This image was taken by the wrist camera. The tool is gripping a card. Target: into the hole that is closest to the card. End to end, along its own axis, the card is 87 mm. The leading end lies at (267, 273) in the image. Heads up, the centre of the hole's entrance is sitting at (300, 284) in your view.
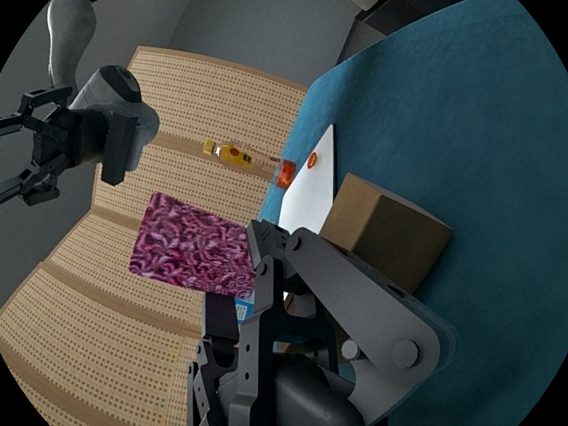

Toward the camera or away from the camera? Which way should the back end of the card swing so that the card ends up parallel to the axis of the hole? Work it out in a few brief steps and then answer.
If it were straight, the card would be seen about 77° from end-on
It's seen about 54° from end-on
Its back end leans 77 - 54 = 23° toward the camera, so its leading end points away from the camera
Answer: away

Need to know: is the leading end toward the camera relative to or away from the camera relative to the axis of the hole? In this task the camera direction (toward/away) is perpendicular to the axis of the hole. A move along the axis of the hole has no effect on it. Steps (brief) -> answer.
Leading end at (267, 273), hole at (300, 284)
Gap along the axis ≈ 14.0 mm
Pushed straight in, it lands at (286, 278)
Its miss has a component of 14.5 px away from the camera
Scale that way ≈ 0.52 px/mm
Offset = 14.5 / 0.52 = 27.9 mm
Answer: away

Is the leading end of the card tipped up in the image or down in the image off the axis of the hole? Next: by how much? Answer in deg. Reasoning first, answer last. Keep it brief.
Leading end at (267, 273)
50 mm back along its center line: (198, 254)
If it were straight, that would be at (196, 253)
The difference has a component of 0.8 px down in the image
At about 1.61 px/mm, that's 0.8 / 1.61 = 0.5 mm
Its back end leans asin(0.5 / 50) = 1° that way, so its leading end points up in the image
Answer: up, 1 degree

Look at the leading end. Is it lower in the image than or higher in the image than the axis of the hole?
higher

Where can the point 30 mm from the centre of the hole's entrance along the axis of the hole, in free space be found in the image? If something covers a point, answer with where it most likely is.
(249, 272)

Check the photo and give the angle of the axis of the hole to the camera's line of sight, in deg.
69 degrees

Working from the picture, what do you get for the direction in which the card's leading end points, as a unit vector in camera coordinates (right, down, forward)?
[0.75, 0.35, 0.57]
